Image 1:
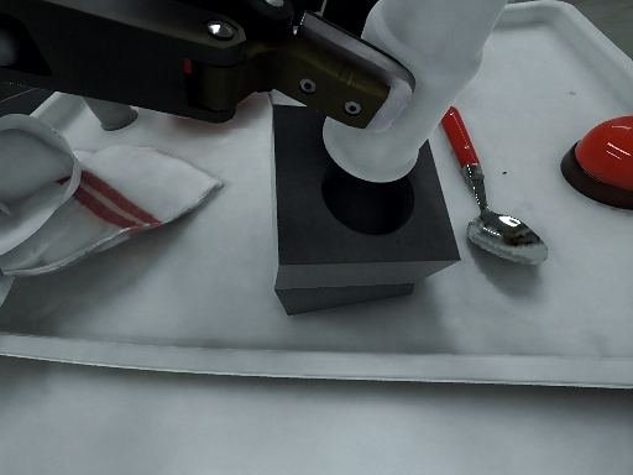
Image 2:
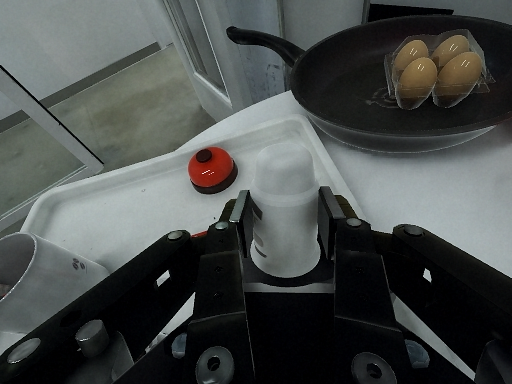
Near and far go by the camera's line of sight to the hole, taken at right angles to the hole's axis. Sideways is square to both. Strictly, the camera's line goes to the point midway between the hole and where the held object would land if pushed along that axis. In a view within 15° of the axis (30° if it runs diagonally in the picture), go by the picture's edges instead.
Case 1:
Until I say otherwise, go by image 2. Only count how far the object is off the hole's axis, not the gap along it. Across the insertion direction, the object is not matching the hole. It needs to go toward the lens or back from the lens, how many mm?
Back from the lens, 10 mm.
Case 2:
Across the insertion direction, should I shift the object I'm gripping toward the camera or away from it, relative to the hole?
I should shift it away from the camera.
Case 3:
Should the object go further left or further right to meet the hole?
right
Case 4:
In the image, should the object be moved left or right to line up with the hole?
Right
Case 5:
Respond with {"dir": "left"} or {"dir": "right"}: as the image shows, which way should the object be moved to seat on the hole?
{"dir": "right"}
